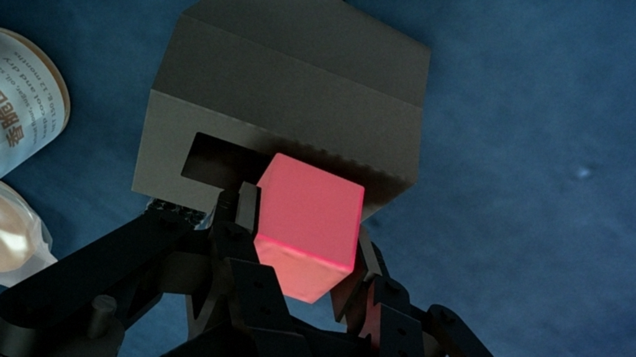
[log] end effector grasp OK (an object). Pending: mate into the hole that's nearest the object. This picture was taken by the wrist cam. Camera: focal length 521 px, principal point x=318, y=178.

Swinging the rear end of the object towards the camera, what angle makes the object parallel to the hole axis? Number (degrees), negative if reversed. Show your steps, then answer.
Leading end at x=304, y=192
30 mm back along its center line: x=289, y=259
If it were straight, that would be at x=290, y=264
The difference has a component of 3.8 px towards the camera
At about 0.91 px/mm, that's 3.8 / 0.91 = 4.2 mm
Its rear end leans asin(4.2 / 30) = 8° that way, so its leading end points away from the camera
So: -8
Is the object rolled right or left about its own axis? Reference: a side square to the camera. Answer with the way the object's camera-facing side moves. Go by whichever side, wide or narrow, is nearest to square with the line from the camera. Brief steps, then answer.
Across its leading end, its midline runs from x=261, y=175 to x=344, y=207
Square to the camera, that would run from x=259, y=182 to x=348, y=201
So it's rolled about 15° right
So: right
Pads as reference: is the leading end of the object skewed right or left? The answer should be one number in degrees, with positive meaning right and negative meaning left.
0
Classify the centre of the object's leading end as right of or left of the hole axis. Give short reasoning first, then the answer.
Leading end at x=304, y=192, hole at x=237, y=171
Gap along the axis ≈ 3.6 mm
Pushed straight in, it lands at x=305, y=183
Its miss has a component of 69.3 px right
Scale that way ≈ 2.54 px/mm
Offset = 69.3 / 2.54 = 27.3 mm
So: right
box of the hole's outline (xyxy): [179, 131, 301, 203]
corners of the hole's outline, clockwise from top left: x=197, y=131, x=301, y=166, x=270, y=203, x=179, y=175
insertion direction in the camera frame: [0.15, -0.87, 0.47]
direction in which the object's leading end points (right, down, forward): [0.16, -0.79, 0.59]
